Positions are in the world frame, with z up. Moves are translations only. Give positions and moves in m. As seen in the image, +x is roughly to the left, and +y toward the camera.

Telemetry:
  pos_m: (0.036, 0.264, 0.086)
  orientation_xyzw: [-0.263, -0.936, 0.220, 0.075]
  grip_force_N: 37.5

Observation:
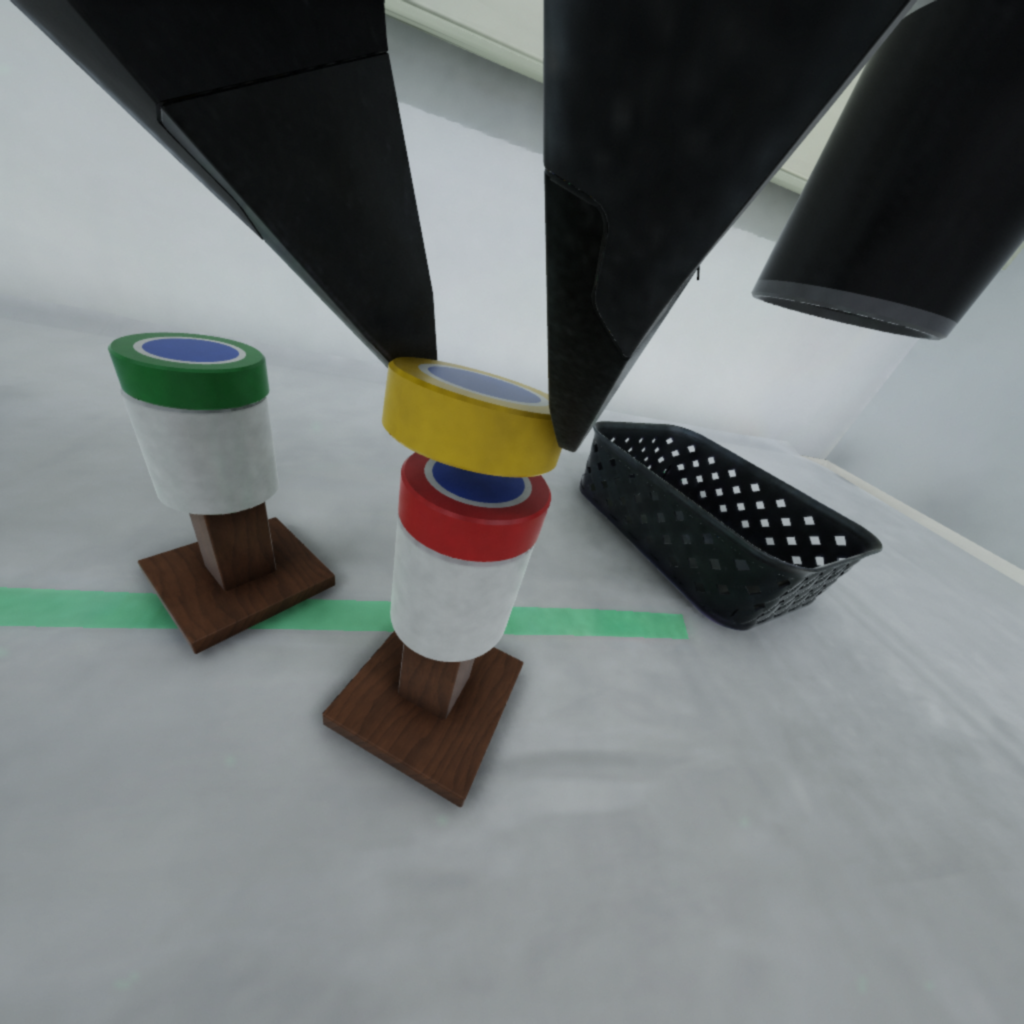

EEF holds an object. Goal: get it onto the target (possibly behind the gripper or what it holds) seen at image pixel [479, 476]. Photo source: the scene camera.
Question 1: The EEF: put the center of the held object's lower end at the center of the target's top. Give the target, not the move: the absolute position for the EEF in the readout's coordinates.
(0.032, 0.257, 0.073)
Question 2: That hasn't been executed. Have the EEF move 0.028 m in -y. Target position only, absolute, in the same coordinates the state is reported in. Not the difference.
(0.036, 0.236, 0.086)
